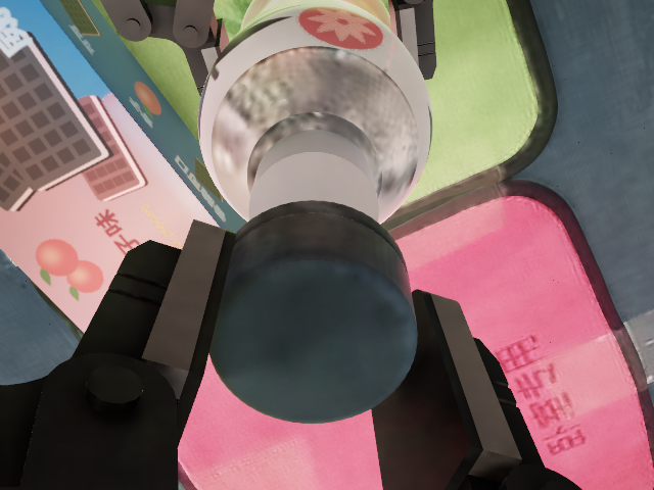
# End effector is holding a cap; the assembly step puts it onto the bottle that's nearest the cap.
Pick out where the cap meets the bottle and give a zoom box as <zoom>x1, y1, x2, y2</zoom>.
<zoom>80, 90, 480, 490</zoom>
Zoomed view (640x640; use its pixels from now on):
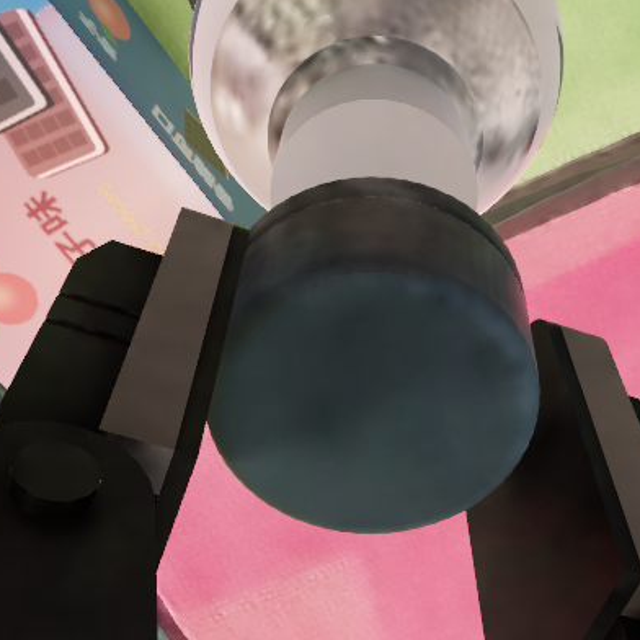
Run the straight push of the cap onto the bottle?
No. Swing the cap's rear end 2.6° closer to the camera, pivoting on its leading end. Then slide it straight on.
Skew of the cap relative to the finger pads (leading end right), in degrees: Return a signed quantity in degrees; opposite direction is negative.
0.0
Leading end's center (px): x=371, y=311
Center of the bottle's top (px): x=374, y=198
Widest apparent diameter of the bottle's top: 207 px
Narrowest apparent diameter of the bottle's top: 190 px
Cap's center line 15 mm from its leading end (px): x=372, y=398
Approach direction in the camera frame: [-0.01, -0.44, 0.90]
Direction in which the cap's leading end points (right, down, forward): [-0.02, -0.48, 0.87]
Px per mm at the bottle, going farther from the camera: 7.1
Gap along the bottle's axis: 29.6 mm
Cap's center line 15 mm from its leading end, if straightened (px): x=370, y=392
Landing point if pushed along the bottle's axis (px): x=373, y=198
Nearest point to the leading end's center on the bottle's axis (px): x=372, y=312
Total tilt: 2.7°
